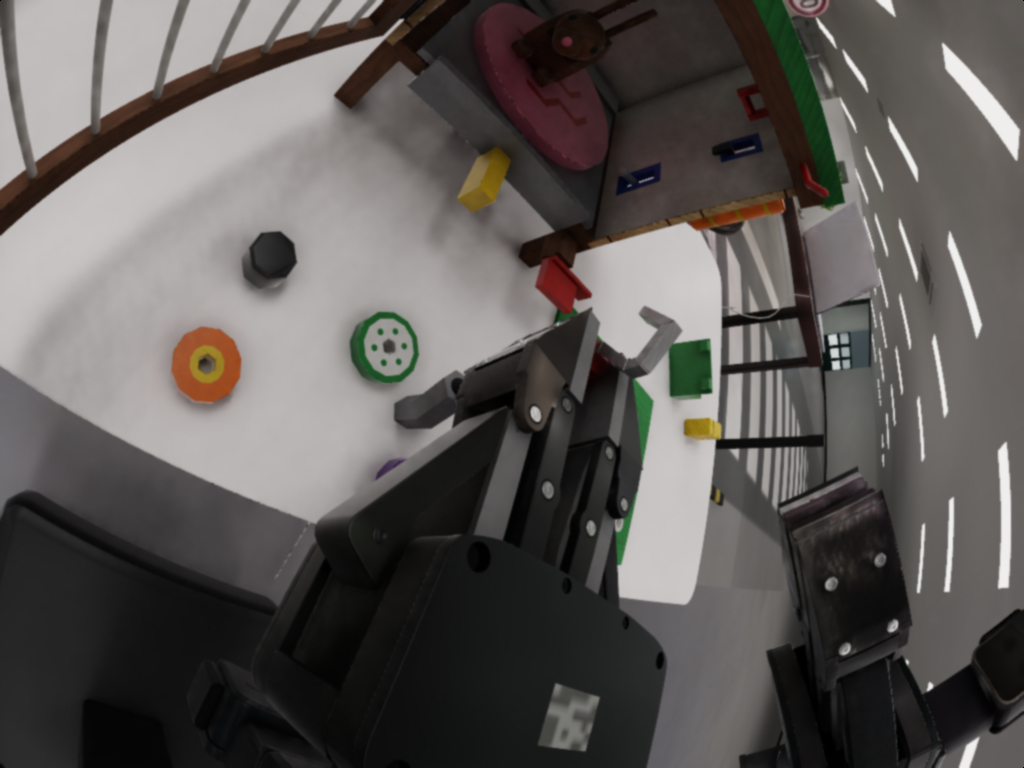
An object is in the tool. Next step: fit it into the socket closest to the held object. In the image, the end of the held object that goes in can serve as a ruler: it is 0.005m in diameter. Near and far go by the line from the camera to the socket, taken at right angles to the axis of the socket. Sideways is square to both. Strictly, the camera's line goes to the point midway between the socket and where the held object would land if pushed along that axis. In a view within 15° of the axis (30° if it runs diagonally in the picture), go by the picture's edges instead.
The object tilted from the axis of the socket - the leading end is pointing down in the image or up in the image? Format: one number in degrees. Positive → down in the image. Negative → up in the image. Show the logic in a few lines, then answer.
Leading end at (457, 402)
50 mm back along its center line: (543, 372)
If it were straight, that would be at (536, 349)
The difference has a component of 23.0 px down in the image
At about 2.73 px/mm, that's 23.0 / 2.73 = 8.4 mm
Its rear end leans asin(8.4 / 50) = 10° that way, so its leading end points up in the image
Answer: -10

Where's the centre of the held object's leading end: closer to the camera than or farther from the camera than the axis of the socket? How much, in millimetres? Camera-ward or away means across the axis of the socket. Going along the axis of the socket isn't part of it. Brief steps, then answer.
Leading end at (457, 402), socket at (460, 388)
Gap along the axis ≈ 2.1 mm
Pushed straight in, it lands at (454, 404)
Its miss has a component of 14.2 px closer to the camera
Scale that way ≈ 1.57 px/mm
Offset = 14.2 / 1.57 = 9.0 mm
Answer: closer, 9.0 mm

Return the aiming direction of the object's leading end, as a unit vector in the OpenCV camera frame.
[-0.71, 0.25, 0.66]
